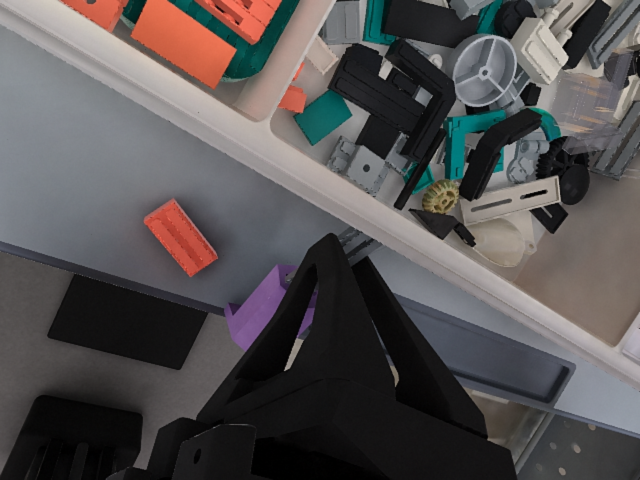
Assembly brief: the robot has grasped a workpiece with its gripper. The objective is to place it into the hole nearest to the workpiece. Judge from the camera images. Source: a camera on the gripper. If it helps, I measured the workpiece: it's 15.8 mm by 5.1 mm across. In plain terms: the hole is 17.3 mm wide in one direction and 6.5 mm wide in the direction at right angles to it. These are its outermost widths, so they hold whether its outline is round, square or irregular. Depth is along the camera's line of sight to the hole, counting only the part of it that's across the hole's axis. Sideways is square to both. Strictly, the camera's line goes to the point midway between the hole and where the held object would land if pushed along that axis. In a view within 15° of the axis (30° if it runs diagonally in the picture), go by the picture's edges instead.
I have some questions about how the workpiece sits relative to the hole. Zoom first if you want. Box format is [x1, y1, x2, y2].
[250, 170, 410, 330]
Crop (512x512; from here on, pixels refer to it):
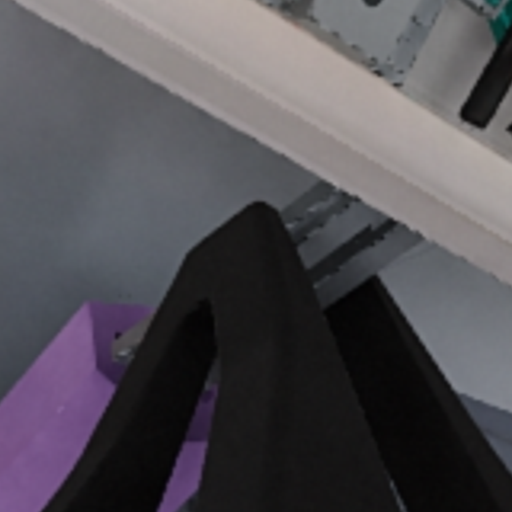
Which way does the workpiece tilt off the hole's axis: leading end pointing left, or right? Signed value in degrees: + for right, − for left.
-9
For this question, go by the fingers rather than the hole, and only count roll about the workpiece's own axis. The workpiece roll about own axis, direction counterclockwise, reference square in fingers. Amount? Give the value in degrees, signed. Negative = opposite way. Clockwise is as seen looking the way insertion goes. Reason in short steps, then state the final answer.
Across its leading end, its midline runs from (156, 357) to (159, 387)
Square in the fingers, that would run from (158, 358) to (156, 386)
So it's rolled about 11° counterclockwise
Final answer: 11
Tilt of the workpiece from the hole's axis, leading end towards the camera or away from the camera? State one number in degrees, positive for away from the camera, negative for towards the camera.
12
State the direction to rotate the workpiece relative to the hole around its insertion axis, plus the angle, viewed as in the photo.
clockwise, 10°
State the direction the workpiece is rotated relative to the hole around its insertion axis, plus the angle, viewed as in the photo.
counterclockwise, 10°
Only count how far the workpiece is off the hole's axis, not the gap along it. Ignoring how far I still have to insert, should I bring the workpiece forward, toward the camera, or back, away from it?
I should bring it back.
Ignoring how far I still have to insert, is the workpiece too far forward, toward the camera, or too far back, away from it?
It's too far forward.
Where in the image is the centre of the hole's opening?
(166, 370)
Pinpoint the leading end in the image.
(157, 372)
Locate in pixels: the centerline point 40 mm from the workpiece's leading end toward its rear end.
(360, 223)
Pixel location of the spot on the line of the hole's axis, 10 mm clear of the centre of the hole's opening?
(208, 322)
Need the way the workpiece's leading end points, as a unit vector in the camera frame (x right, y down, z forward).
[-0.64, 0.52, 0.56]
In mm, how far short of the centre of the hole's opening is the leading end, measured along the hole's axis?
1.3 mm
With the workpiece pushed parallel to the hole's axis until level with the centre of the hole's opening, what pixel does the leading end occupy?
(151, 378)
